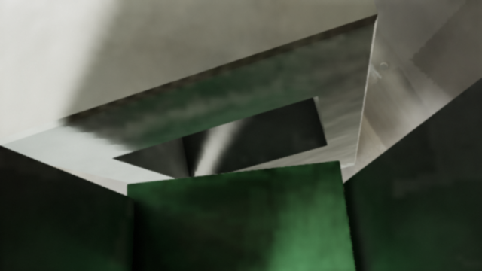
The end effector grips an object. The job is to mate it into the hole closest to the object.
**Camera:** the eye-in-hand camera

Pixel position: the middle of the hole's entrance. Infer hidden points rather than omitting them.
[238, 150]
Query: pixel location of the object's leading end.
[247, 188]
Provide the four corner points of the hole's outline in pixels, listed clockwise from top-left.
[111, 158], [317, 96], [327, 145], [190, 183]
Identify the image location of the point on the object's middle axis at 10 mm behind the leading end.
[251, 235]
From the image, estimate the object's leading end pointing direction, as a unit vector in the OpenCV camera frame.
[-0.08, -0.96, 0.28]
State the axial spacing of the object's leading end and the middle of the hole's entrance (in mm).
8
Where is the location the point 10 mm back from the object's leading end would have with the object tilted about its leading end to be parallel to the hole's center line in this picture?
[258, 234]
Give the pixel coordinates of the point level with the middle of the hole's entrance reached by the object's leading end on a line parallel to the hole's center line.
[239, 152]
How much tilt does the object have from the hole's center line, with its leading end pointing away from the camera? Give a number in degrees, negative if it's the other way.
0
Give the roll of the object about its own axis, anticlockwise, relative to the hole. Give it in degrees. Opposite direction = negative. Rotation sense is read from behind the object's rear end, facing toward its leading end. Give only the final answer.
-4
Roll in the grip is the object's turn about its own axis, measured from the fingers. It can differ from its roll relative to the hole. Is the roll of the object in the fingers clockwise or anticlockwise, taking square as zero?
anticlockwise
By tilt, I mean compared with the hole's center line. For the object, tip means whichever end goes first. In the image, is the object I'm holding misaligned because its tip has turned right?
Yes
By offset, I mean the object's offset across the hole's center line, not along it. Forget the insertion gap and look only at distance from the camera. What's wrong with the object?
Too far from the camera.
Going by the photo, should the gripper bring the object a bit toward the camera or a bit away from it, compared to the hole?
A bit toward the camera, 2 mm.
